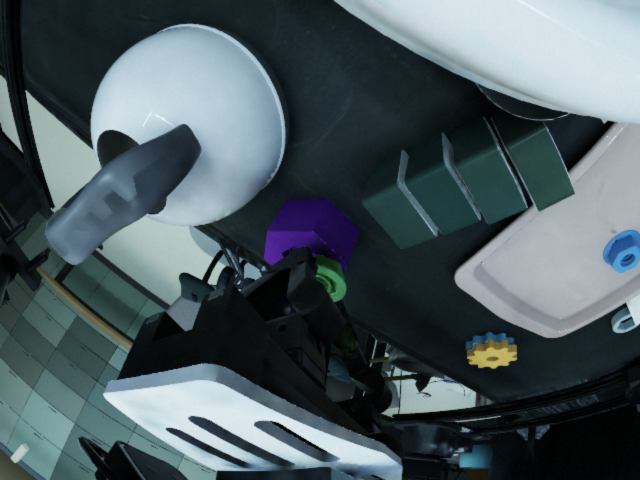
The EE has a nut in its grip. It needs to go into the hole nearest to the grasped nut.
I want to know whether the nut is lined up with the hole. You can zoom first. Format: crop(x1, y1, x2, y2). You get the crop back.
crop(290, 190, 440, 340)
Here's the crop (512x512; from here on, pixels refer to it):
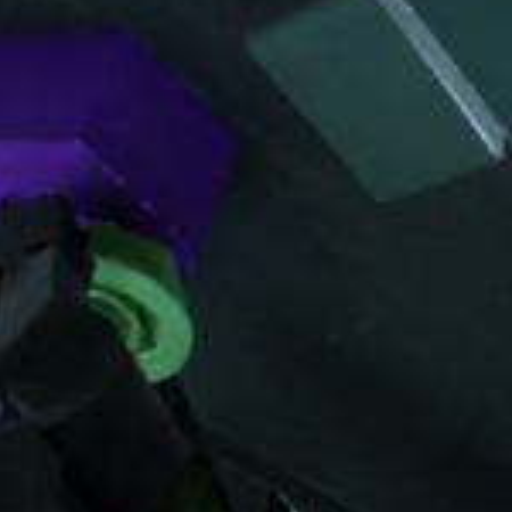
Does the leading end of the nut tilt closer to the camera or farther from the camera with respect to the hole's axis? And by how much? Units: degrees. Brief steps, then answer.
Leading end at (117,272)
10 mm back along its center line: (100,312)
If it were straight, that would be at (100,315)
The difference has a component of 2.8 px closer to the camera
At about 3.06 px/mm, that's 2.8 / 3.06 = 0.9 mm
Its rear end leans asin(0.9 / 10) = 5° that way, so its leading end points farther from the camera
Final answer: 5° farther
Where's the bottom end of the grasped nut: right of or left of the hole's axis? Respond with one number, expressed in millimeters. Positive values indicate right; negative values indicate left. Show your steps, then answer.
Leading end at (117,272), hole at (43,245)
Gap along the axis ≈ 6.4 mm
Pushed straight in, it lands at (127,246)
Its miss has a component of 77.4 px right
Scale that way ≈ 5.24 px/mm
Offset = 77.4 / 5.24 = 14.8 mm
Final answer: +14.8
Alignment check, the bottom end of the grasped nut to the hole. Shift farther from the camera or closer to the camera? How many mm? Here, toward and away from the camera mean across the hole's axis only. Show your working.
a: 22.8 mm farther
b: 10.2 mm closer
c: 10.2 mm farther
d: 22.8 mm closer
Leading end at (117,272), hole at (43,245)
Gap along the axis ≈ 6.4 mm
Pushed straight in, it lands at (127,246)
Its miss has a component of 31.3 px closer to the camera
Scale that way ≈ 3.08 px/mm
Offset = 31.3 / 3.08 = 10.2 mm
Final answer: c
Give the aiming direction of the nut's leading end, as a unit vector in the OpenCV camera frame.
[0.30, -0.63, 0.71]
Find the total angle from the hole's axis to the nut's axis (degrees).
5
